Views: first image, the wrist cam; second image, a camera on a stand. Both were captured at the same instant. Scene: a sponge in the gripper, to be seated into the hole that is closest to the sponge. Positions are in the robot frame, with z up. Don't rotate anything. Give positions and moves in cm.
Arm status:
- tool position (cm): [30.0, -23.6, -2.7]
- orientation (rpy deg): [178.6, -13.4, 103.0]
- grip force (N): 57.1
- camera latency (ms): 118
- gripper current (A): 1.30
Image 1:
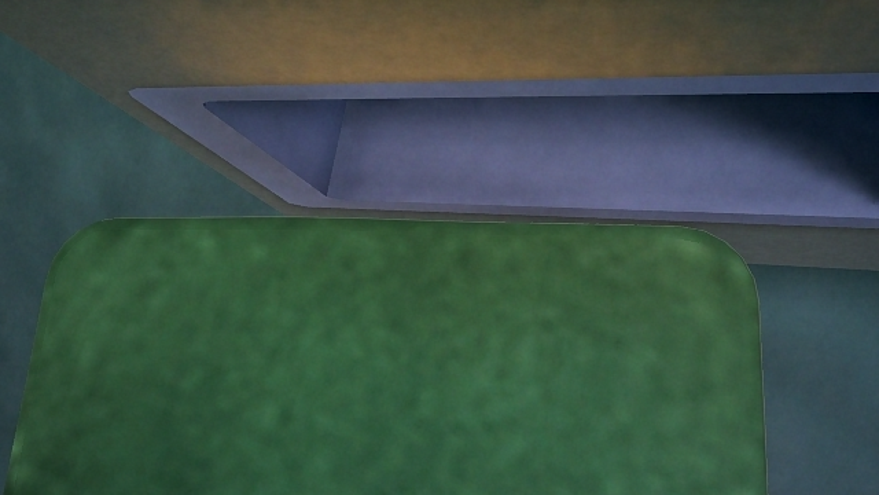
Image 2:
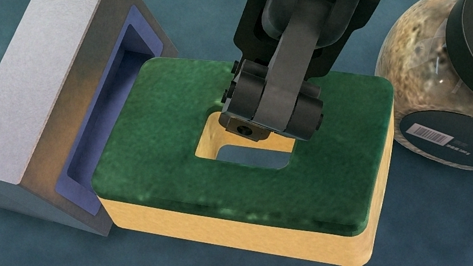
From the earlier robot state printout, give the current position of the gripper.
[30.0, -23.6, -2.7]
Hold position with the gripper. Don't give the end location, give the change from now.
[0.0, 0.0, 0.0]
